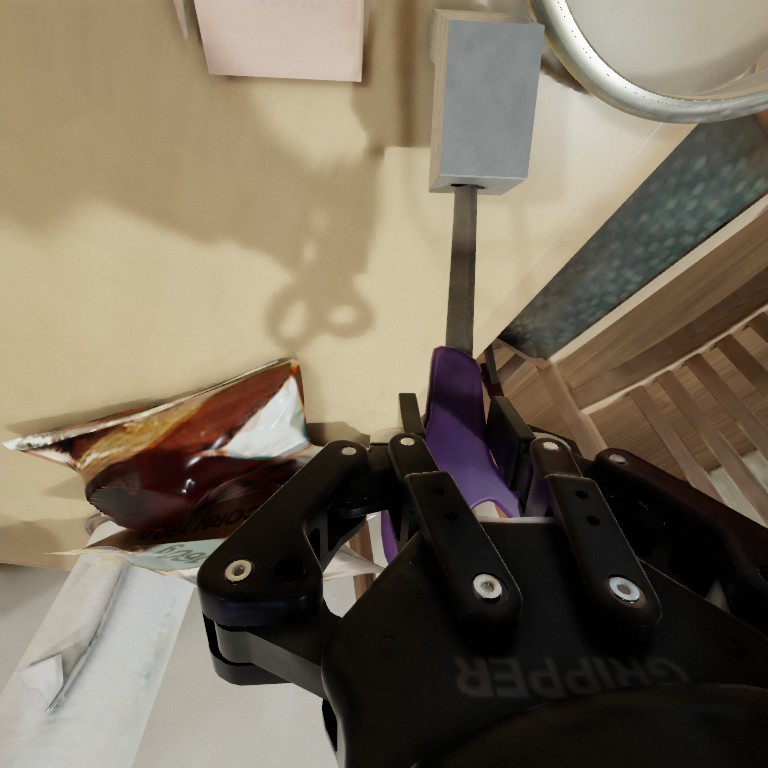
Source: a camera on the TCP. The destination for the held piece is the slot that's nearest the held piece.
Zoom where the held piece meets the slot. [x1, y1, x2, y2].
[380, 130, 530, 280]
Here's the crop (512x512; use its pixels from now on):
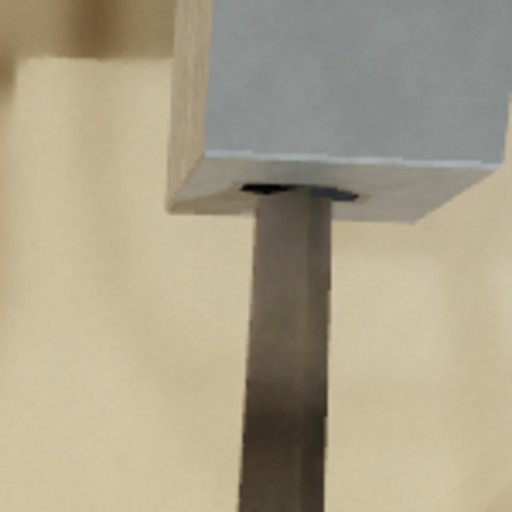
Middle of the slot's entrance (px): (299, 192)
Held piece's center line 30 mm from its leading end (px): (284, 456)
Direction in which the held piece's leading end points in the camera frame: [0.00, -0.99, -0.16]

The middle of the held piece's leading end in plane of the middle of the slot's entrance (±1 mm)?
Yes
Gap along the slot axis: 1 mm
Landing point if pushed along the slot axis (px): (295, 185)
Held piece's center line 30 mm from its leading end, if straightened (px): (273, 458)

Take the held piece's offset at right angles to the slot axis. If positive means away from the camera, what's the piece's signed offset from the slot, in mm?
-4 mm

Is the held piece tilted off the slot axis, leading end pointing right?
No

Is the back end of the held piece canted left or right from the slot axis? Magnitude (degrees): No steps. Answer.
Right, 3°

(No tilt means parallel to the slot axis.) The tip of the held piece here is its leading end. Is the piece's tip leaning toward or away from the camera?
It's leaning away from the camera.

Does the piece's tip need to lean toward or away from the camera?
It needs to lean toward the camera.
